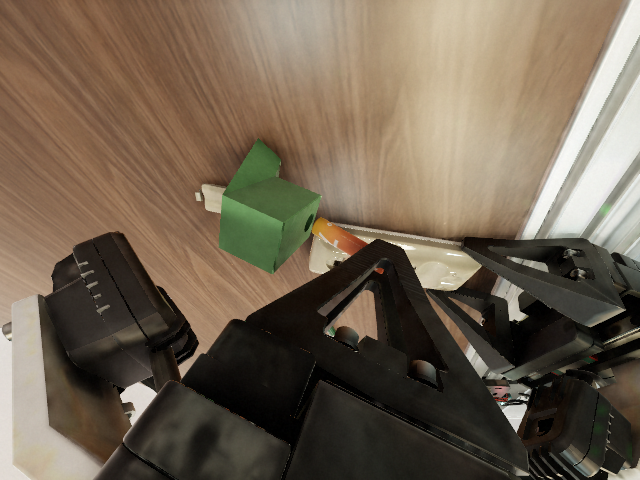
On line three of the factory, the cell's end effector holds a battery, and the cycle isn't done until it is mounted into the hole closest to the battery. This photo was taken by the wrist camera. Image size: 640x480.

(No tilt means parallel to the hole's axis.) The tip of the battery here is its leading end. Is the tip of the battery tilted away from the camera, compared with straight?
Yes
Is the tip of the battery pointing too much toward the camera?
No
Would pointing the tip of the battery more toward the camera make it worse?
No
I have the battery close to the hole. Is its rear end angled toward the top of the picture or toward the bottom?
Bottom
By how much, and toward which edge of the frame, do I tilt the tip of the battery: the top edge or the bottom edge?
6.1° toward the bottom edge
